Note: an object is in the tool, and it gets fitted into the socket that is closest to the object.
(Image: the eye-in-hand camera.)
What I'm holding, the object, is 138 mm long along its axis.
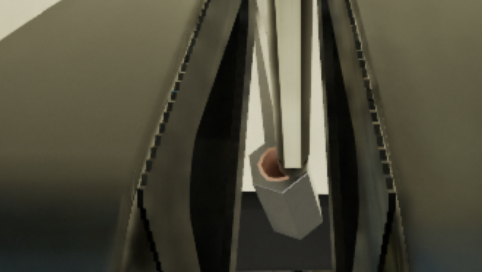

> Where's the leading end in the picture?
(293, 164)
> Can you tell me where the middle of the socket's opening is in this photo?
(277, 163)
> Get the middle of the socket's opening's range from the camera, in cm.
20.0 cm
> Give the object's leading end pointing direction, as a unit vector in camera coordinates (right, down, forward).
[0.08, 0.40, 0.91]
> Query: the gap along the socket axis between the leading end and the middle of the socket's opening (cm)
0.21
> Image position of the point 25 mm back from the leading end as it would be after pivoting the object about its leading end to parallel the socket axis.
(276, 115)
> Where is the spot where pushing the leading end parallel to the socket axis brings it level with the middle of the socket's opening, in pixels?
(294, 168)
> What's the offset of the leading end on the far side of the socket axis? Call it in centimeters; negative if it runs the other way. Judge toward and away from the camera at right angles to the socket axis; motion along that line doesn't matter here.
-0.29
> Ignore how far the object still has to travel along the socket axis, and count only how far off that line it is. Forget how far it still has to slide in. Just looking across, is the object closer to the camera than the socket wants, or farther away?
closer
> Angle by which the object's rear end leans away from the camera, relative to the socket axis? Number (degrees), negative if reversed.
-8
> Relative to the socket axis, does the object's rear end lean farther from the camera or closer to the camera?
closer
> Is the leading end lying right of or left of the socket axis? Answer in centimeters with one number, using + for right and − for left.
+0.36
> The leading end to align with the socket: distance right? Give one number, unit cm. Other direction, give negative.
-0.36
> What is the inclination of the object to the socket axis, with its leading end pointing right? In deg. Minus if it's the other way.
-6
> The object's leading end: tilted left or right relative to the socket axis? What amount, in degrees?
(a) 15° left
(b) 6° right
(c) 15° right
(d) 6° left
d
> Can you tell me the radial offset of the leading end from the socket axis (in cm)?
0.46
